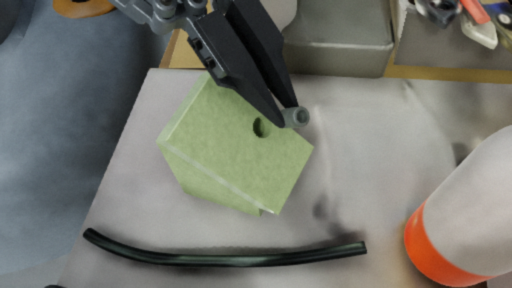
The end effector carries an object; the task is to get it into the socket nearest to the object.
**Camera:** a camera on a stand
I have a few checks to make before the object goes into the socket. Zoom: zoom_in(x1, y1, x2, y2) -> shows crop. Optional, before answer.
zoom_in(220, 60, 320, 160)
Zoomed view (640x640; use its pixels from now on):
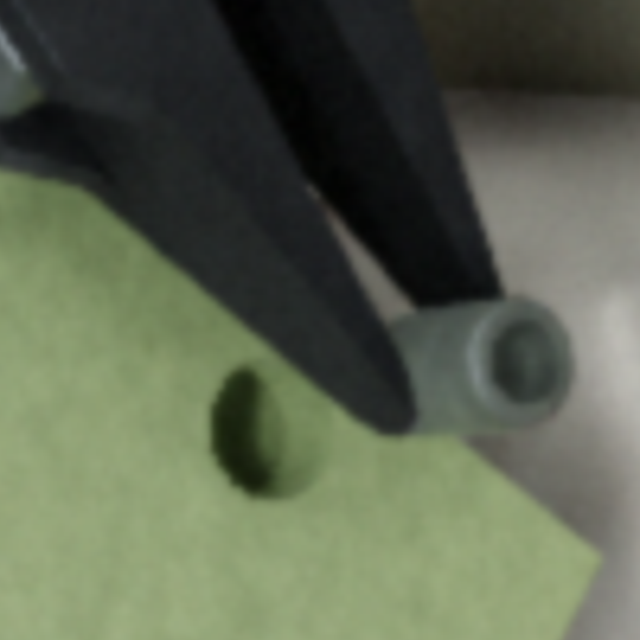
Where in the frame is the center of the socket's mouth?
(273, 428)
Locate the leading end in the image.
(411, 375)
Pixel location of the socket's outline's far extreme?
(335, 421)
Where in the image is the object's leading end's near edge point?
(359, 380)
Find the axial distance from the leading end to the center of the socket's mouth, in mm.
18.7 mm
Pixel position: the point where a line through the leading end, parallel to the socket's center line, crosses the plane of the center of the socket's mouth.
(292, 390)
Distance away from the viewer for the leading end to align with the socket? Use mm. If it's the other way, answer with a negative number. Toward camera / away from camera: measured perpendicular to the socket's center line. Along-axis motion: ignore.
-2.2
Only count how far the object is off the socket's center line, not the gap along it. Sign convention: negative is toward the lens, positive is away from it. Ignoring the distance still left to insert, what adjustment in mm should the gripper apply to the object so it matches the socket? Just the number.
-2.2
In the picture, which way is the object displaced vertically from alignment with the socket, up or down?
Up
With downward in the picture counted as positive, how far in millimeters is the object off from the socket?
-3.1 mm
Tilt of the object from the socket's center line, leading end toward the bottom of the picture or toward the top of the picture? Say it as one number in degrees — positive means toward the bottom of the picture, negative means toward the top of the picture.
-1
